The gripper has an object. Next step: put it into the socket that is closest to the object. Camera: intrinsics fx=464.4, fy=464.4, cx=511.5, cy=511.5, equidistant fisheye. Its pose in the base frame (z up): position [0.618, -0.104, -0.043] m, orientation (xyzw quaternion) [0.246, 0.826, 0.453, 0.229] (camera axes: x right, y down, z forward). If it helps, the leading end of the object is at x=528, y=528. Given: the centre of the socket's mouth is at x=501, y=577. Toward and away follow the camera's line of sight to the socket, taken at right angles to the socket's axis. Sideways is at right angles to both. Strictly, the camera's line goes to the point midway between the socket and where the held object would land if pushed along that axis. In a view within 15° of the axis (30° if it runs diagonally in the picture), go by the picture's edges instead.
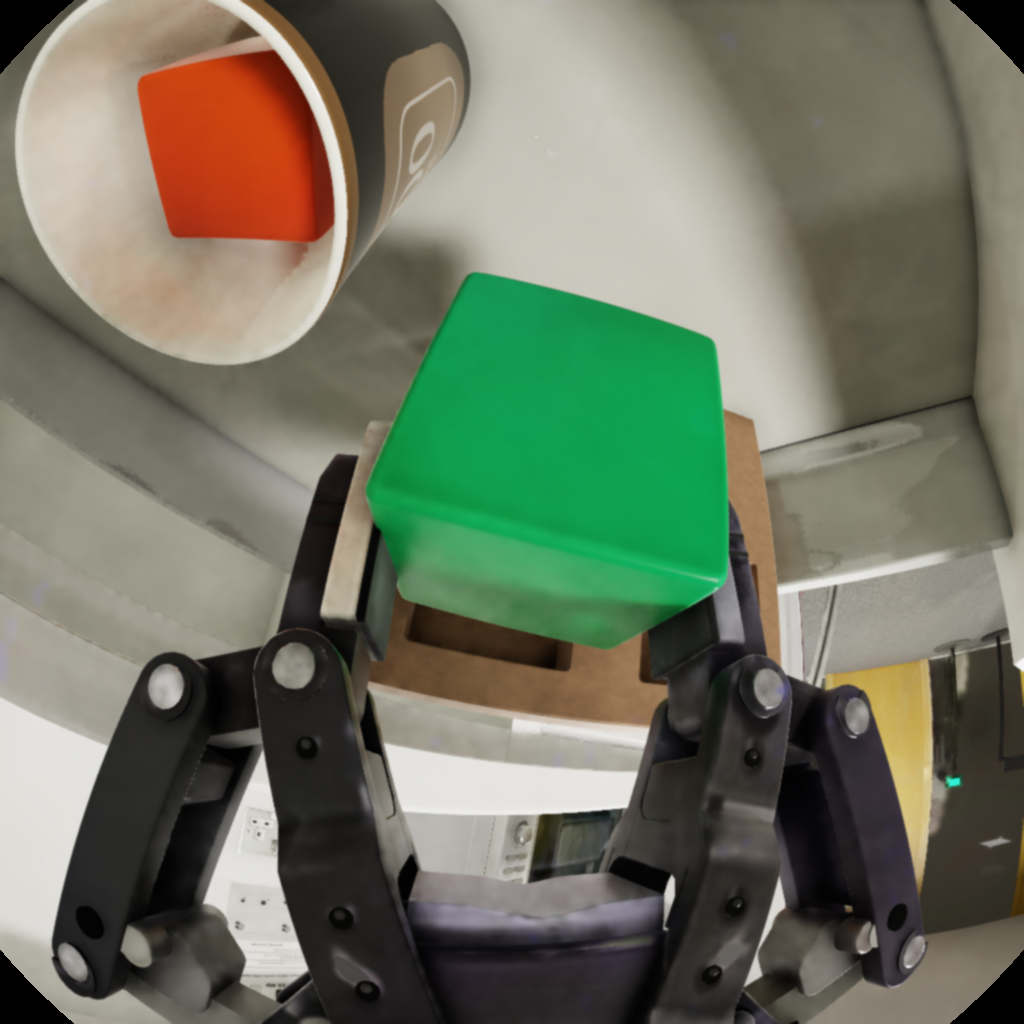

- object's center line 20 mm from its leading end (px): x=543, y=488
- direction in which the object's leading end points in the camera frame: [-0.12, 0.44, 0.89]
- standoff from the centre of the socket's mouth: 36.1 mm
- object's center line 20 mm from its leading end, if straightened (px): x=550, y=486
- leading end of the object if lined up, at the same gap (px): x=526, y=527
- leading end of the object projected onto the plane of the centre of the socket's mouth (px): x=503, y=578
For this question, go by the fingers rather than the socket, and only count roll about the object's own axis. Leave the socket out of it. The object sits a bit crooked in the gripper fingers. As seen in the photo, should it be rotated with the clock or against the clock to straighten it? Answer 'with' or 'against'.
against
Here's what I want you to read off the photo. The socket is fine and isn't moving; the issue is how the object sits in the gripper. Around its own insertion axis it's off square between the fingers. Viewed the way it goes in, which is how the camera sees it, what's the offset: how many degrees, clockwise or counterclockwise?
10 degrees clockwise
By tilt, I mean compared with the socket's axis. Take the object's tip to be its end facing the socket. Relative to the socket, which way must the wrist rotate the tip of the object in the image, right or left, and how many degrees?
Left, 3 degrees
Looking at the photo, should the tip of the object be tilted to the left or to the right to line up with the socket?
To the left.
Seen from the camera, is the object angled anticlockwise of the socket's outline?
No
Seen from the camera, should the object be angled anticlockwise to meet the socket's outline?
Yes
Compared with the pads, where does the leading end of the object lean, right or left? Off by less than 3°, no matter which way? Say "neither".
neither
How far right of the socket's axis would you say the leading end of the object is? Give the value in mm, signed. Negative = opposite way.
0.6
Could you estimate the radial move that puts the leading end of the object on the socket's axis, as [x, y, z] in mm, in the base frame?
[0.4, -0.4, -0.2]
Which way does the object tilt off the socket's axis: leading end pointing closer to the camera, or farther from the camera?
farther
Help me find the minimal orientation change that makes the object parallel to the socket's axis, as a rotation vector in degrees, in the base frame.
[1, -2, -4]
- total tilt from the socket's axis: 4°
